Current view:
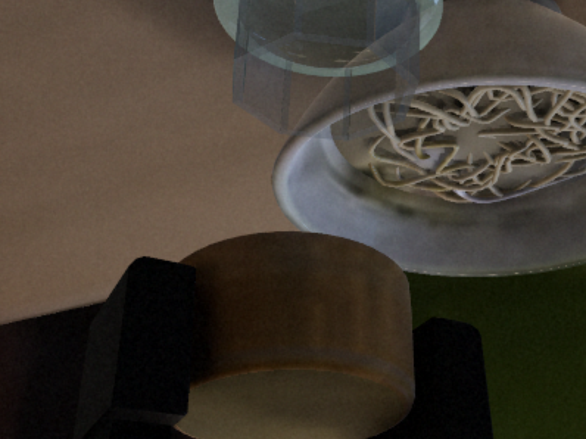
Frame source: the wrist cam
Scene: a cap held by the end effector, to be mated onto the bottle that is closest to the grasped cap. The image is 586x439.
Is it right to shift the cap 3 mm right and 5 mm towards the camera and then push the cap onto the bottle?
No. Swing the cap's rear end 4.6 deg left and 7.9 deg away from the camera, pivoting on its leading end. Then make that move, and guide it straight on.

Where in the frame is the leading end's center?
(286, 294)

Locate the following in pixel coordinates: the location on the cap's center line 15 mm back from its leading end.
(288, 404)

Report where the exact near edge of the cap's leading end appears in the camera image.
(287, 228)

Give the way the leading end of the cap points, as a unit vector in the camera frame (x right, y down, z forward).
[-0.05, -0.88, 0.48]

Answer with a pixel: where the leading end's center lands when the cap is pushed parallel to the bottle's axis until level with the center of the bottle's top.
(299, 111)
